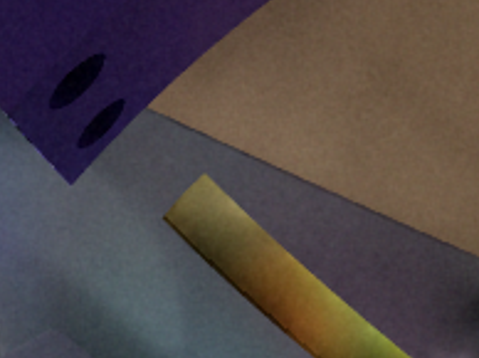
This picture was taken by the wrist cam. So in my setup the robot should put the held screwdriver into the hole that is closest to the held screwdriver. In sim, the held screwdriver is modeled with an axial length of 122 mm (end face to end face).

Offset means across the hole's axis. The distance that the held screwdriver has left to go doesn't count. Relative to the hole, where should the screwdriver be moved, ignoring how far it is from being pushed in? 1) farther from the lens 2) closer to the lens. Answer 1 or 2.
1
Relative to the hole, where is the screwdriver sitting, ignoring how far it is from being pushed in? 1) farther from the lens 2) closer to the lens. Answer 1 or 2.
2
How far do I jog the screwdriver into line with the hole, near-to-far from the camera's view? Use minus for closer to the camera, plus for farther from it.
+2 mm
